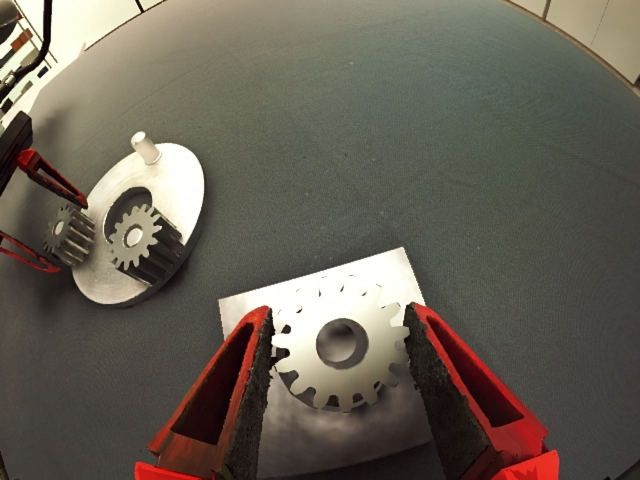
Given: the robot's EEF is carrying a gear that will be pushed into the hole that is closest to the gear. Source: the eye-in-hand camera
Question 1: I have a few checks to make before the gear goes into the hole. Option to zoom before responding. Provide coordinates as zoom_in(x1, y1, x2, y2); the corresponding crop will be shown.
zoom_in(190, 210, 460, 480)
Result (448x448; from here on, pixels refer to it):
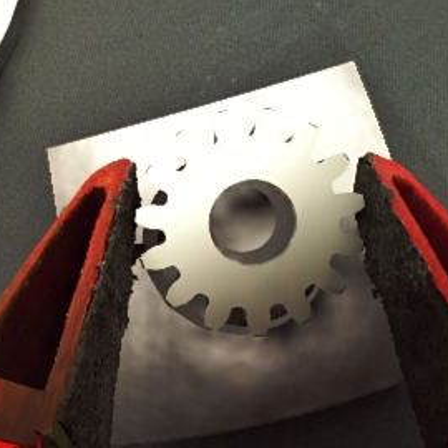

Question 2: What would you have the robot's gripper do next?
Tilt the gear's back end 8.2 deg to the left and 6.8 deg toward the top of the picture, pivoting on its leading end. Shift the gear 2 mm to the left and 5 mm toward the bottom of the picture. Then push it straight in.

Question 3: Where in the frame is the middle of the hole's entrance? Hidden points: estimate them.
(236, 239)

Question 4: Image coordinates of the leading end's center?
(243, 219)

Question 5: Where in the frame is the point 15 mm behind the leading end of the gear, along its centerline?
(248, 221)

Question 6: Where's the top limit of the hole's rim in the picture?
(235, 146)

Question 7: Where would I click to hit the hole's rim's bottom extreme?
(237, 334)

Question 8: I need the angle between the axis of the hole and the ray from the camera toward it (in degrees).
5.6

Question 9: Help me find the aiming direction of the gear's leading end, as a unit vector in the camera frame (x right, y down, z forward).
[-0.02, 0.31, 0.95]

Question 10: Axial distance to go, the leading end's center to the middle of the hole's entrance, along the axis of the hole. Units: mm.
Unclear when looking along the axis: roughly 0 to 12 mm. A side view would help.

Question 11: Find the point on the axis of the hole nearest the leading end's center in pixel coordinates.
(234, 238)

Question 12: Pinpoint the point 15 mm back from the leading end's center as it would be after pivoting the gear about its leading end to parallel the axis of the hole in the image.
(237, 212)

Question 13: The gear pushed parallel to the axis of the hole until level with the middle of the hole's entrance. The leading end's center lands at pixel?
(244, 221)
